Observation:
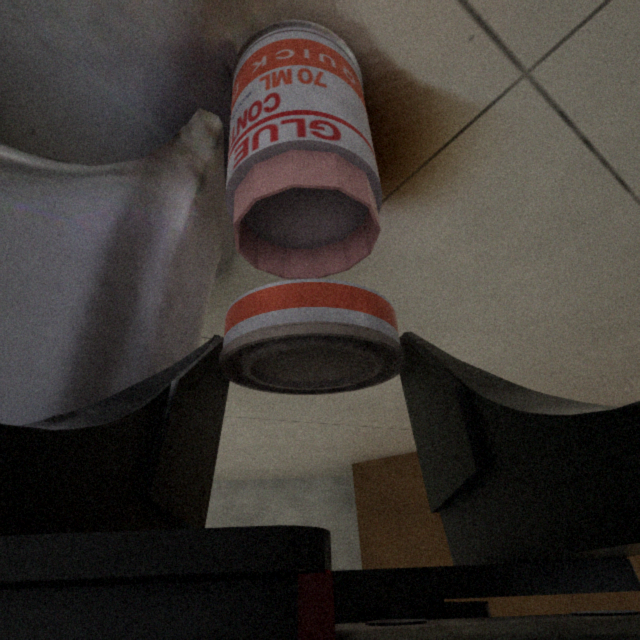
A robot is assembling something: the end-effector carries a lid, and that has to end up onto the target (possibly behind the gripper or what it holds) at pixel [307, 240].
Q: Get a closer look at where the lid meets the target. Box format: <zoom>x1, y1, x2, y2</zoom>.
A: <zoom>180, 90, 500, 410</zoom>
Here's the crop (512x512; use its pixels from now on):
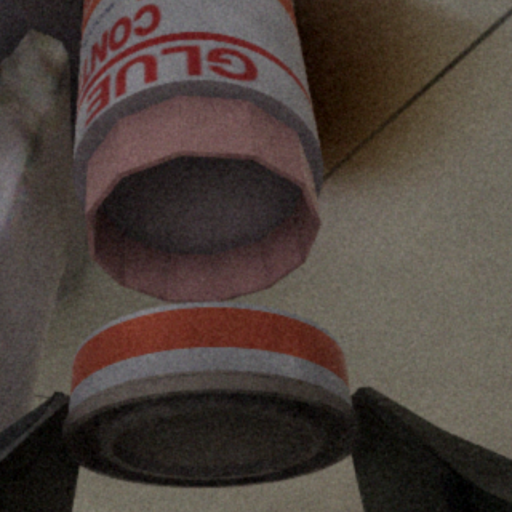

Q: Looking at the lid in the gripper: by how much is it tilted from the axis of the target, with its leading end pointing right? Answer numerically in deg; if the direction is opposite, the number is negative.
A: 1.9

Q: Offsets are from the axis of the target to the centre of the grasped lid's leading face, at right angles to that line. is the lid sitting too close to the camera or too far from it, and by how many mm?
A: too far from the camera, 11 mm

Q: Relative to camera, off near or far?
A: Far

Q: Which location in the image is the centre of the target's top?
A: (203,240)

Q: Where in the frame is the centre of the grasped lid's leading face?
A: (211,374)

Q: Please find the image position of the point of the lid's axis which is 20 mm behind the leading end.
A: (213,449)

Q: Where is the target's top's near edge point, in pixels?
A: (197,149)

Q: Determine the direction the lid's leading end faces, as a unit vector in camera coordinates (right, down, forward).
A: [-0.04, -0.90, 0.44]

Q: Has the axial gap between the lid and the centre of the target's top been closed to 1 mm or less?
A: no

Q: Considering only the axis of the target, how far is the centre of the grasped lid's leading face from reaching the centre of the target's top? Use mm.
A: 34 mm

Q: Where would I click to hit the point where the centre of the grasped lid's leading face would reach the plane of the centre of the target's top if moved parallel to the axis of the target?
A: (204,266)

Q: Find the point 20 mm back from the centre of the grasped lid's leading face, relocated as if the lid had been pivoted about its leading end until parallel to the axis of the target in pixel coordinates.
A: (215,449)

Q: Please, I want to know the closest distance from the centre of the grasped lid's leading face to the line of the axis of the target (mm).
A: 11 mm
